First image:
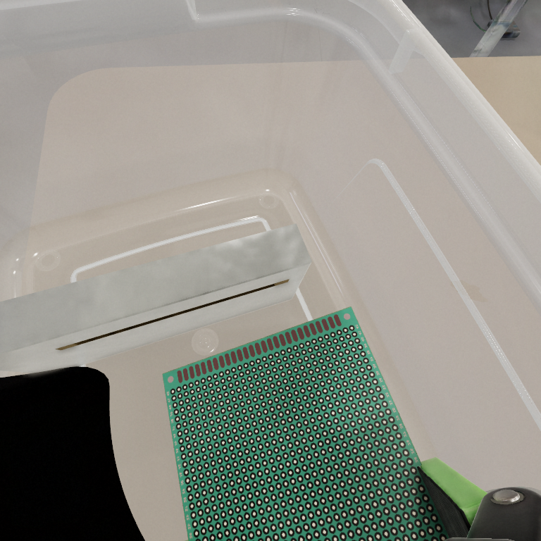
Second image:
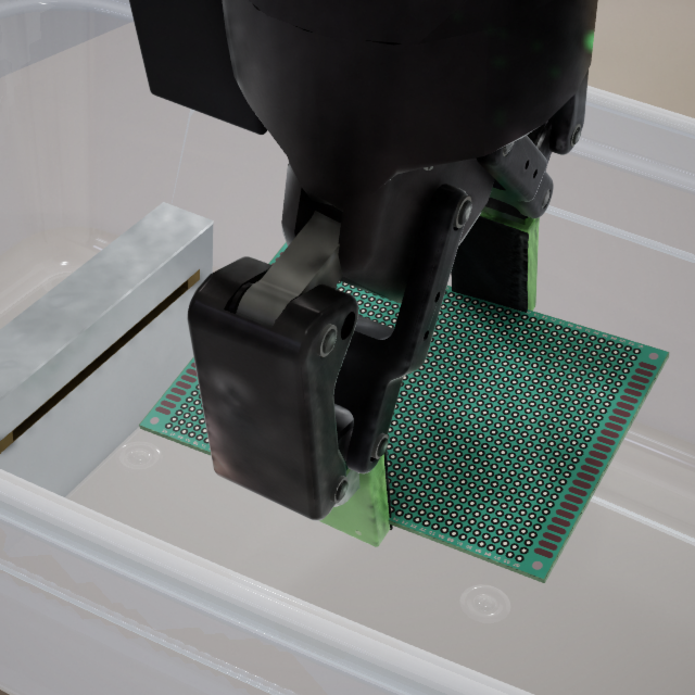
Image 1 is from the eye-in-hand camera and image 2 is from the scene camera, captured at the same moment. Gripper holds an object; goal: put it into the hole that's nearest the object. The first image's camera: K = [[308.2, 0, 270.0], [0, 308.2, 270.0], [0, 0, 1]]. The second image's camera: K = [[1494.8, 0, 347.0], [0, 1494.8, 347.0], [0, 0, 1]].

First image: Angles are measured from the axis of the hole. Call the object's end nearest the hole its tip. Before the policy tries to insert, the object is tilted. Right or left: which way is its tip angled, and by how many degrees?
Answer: Right, 2 degrees

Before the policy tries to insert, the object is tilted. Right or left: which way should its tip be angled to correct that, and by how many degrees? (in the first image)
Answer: Left, 2 degrees

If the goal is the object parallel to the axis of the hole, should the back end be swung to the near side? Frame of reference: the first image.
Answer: No

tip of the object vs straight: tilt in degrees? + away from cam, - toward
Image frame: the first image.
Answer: +5°

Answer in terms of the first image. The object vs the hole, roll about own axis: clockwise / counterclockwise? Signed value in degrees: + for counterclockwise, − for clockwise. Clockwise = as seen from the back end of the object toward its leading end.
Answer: 13

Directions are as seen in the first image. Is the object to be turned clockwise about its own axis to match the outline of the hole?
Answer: Yes
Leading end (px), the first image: (255, 340)
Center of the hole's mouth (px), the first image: (181, 312)
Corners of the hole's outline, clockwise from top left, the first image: (73, 343), (275, 283), (274, 285), (77, 345)
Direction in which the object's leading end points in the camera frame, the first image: [-0.30, -0.86, 0.41]
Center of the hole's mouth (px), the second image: (106, 355)
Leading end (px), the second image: (218, 328)
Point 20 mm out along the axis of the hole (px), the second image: (166, 380)
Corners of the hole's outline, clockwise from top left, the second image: (12, 431), (188, 279), (188, 289), (13, 441)
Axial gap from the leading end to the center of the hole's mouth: 20.5 mm
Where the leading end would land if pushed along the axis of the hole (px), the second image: (158, 304)
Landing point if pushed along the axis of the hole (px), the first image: (240, 293)

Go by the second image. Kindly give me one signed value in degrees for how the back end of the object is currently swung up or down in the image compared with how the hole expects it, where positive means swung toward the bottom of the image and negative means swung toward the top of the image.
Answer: -3°

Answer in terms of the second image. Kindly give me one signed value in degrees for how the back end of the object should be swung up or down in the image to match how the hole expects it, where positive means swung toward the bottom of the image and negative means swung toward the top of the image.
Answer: +3°
